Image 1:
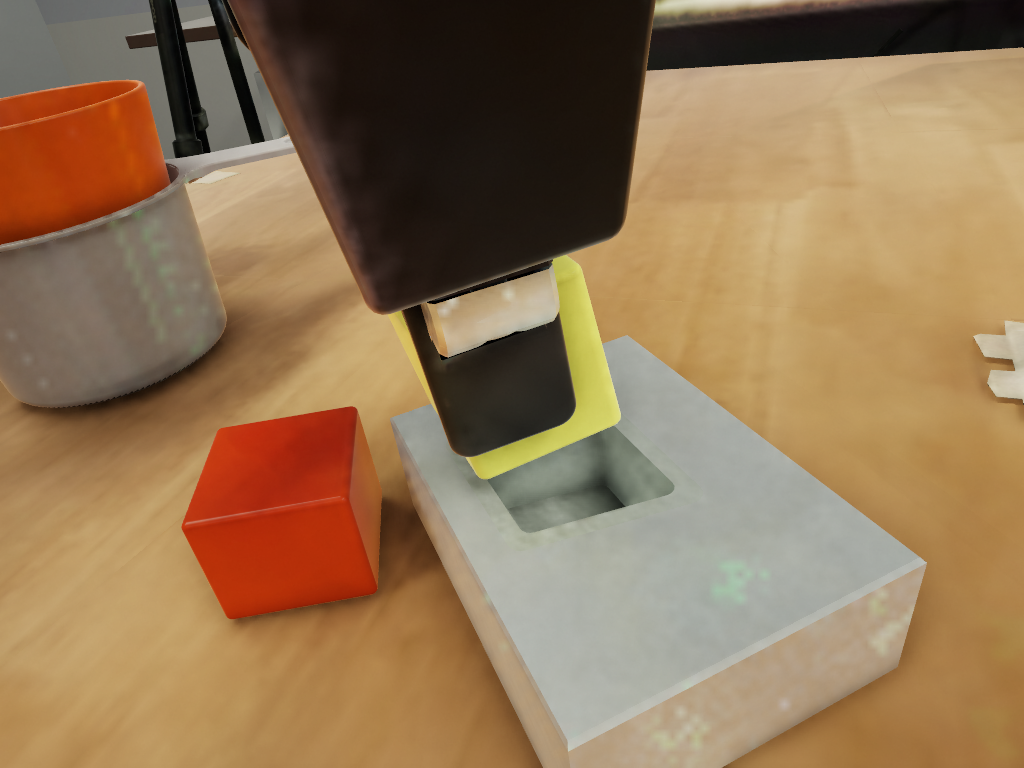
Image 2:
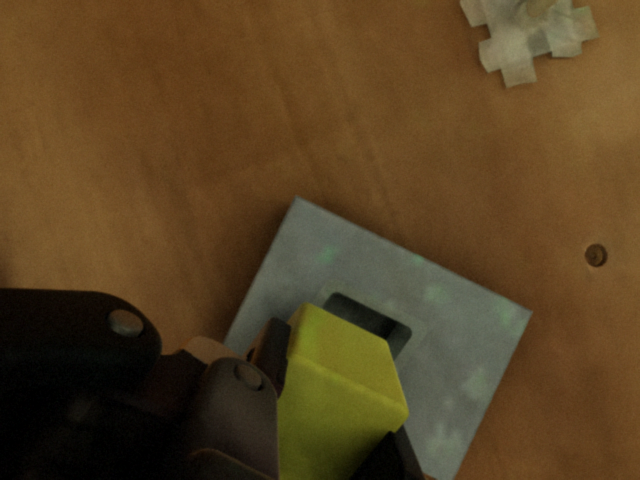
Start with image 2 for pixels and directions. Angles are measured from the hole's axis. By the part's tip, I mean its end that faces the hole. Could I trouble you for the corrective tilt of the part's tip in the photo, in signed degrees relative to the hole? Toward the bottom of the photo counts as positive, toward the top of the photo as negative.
+11°
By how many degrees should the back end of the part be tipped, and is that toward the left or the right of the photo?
3°, toward the right.
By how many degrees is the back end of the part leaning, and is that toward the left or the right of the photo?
3°, toward the left.
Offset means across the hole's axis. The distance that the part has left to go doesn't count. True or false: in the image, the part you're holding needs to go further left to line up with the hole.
False
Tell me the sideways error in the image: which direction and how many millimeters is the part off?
Left, 9.5 mm
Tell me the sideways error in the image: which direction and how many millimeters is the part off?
Left, 9.5 mm
